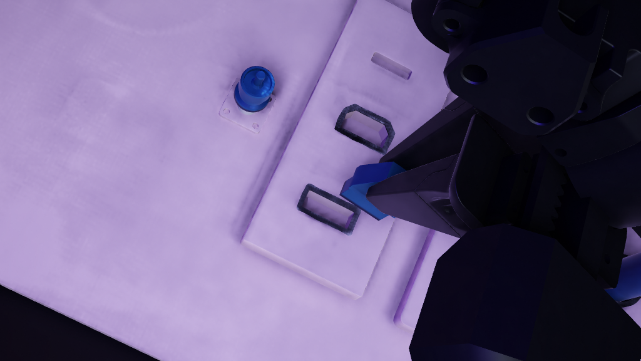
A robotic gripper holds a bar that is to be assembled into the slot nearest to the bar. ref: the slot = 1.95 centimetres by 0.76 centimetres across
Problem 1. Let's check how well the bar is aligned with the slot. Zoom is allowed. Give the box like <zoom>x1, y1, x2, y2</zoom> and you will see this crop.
<zoom>240, 100, 450, 310</zoom>
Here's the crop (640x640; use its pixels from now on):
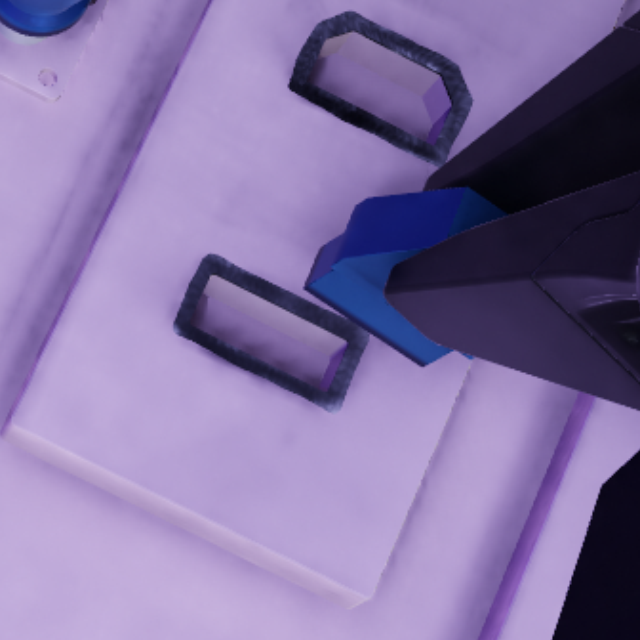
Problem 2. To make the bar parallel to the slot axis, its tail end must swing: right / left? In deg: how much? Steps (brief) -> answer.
Leading end at (371, 307)
10 mm back along its center line: (415, 281)
If it were straight, that would be at (393, 288)
The difference has a component of 22.9 px right
At about 8.08 px/mm, that's 22.9 / 8.08 = 2.8 mm
Its tail end leans asin(2.8 / 10) = 16° that way, so its leading end points left
=> left, 16 degrees
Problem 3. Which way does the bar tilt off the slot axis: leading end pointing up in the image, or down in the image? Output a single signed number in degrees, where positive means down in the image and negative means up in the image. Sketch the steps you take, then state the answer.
Leading end at (371, 307)
10 mm back along its center line: (415, 281)
If it were straight, that would be at (393, 288)
The difference has a component of 8.6 px up in the image
At about 8.14 px/mm, that's 8.6 / 8.14 = 1.1 mm
Its tail end leans asin(1.1 / 10) = 6° that way, so its leading end points down in the image
=> +6
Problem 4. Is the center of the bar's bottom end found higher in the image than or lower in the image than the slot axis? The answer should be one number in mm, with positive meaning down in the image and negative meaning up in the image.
-1.9
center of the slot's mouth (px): (269, 332)
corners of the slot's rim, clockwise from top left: (212, 270), (351, 340), (327, 394), (187, 324)
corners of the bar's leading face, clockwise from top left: (319, 247), (438, 326), (422, 368), (302, 288)
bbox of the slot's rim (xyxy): [187, 270, 351, 394]
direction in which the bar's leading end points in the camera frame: [-0.49, 0.33, 0.81]
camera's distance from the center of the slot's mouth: 35.1 cm
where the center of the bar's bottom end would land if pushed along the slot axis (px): (355, 322)
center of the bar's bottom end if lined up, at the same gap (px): (284, 318)
